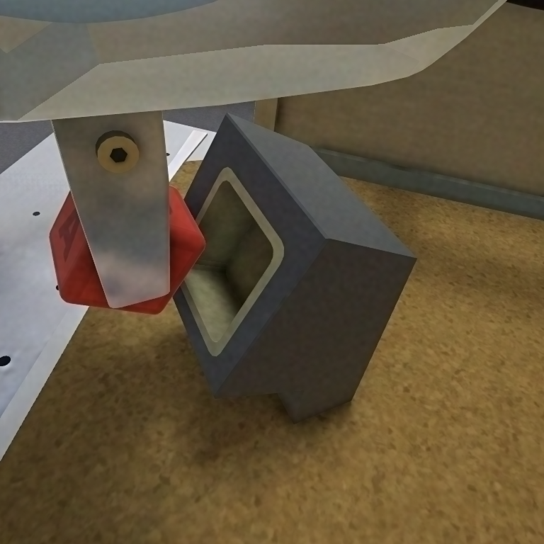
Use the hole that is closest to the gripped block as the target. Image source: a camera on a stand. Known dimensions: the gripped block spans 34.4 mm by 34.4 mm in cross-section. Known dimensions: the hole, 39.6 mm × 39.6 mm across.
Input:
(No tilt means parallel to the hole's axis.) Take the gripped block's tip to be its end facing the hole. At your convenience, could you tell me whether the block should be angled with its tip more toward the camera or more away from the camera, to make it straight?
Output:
Toward
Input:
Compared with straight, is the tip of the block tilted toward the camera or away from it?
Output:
The tip is tilted 3° away from the camera.
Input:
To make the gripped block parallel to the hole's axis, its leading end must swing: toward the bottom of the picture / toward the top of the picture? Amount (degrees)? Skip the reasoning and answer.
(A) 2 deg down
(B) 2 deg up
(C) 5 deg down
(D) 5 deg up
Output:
D
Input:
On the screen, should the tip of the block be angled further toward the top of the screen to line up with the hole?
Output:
Yes
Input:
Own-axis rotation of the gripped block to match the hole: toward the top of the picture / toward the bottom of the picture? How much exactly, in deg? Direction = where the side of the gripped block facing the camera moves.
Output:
1 deg down
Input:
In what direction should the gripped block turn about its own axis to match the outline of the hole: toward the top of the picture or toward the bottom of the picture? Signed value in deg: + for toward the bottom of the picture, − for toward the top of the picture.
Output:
1
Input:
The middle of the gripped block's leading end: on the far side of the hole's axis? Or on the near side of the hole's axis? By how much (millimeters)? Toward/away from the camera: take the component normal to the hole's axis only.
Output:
21.7 mm to the far side
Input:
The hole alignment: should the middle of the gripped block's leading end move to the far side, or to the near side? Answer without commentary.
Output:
near side
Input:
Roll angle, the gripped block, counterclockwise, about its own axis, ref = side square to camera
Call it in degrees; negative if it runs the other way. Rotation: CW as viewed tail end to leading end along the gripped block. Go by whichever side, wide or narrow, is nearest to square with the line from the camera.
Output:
-33
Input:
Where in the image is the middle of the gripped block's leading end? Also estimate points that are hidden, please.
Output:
[171, 251]
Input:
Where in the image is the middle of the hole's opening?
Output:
[220, 259]
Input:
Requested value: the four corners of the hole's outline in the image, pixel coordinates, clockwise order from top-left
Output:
[225, 175], [277, 252], [214, 347], [177, 265]
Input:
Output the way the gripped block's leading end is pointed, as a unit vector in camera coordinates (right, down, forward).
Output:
[0.71, 0.19, 0.68]
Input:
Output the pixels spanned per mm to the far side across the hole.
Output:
1.7
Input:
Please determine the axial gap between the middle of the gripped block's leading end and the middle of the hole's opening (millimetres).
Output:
6.4
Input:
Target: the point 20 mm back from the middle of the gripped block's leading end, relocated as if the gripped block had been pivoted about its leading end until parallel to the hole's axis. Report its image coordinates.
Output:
[115, 243]
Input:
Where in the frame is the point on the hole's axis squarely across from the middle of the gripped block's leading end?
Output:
[203, 257]
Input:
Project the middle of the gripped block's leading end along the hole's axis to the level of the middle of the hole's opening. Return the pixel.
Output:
[187, 253]
